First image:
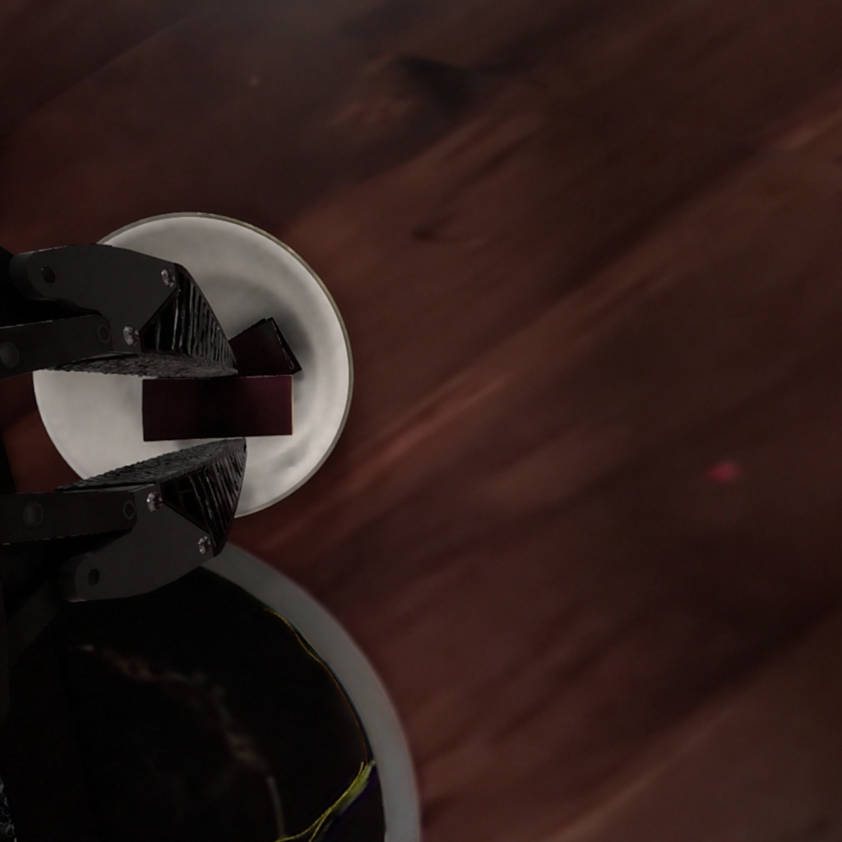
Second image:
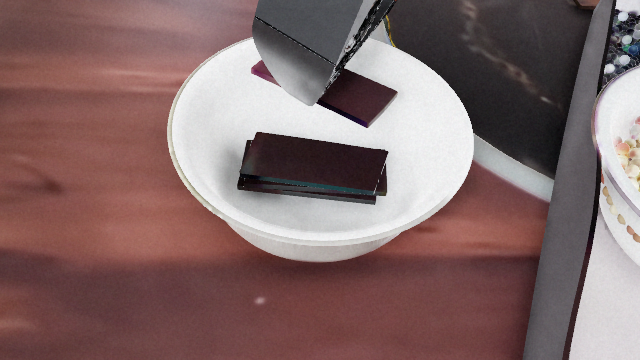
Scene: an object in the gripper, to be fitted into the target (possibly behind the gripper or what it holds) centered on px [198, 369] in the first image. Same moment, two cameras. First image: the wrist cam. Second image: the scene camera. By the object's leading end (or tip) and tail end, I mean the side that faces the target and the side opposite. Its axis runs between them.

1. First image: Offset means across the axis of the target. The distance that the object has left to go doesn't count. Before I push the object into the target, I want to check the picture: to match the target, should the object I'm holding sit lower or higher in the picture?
higher

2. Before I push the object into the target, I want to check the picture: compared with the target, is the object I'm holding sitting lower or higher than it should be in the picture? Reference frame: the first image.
lower

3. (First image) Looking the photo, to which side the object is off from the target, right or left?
Right
